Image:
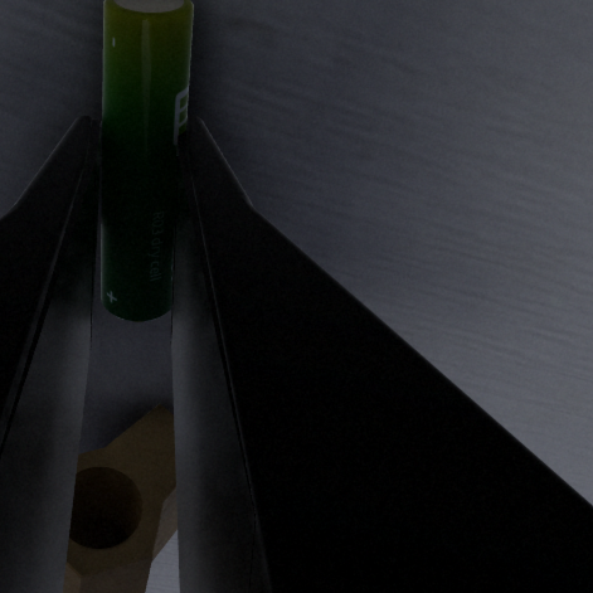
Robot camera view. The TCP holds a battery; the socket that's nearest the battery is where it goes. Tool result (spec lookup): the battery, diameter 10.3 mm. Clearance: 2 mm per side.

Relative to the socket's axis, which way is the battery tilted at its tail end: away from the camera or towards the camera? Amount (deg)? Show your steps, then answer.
If it were straight, the battery would be seen about 38° from end-on
It's seen about 51° from end-on
Its tail end leans 51 - 38 = 13° away from the camera, so its leading end points towards the camera
=> Away, 13°

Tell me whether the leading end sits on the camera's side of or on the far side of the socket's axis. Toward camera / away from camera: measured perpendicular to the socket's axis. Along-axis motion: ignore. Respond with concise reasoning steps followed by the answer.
Leading end at (137, 306), socket at (99, 506)
Gap along the axis ≈ 45.4 mm
Pushed straight in, it lands at (116, 470)
Its miss has a component of 37.2 px away from the camera
Scale that way ≈ 5.56 px/mm
Offset = 37.2 / 5.56 = 6.7 mm
=> Far side

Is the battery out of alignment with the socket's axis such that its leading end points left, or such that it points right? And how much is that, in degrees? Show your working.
Leading end at (137, 306)
30 mm back along its center line: (144, 112)
If it were straight, that would be at (159, 145)
The difference has a component of 18.4 px left
At about 8.43 px/mm, that's 18.4 / 8.43 = 2.2 mm
Its tail end leans asin(2.2 / 30) = 4° that way, so its leading end points right
=> Right, 4°

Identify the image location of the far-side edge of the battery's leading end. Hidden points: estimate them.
(140, 284)

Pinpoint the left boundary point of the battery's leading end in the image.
(102, 304)

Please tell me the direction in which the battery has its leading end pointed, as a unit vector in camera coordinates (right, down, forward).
[-0.06, 0.86, 0.51]
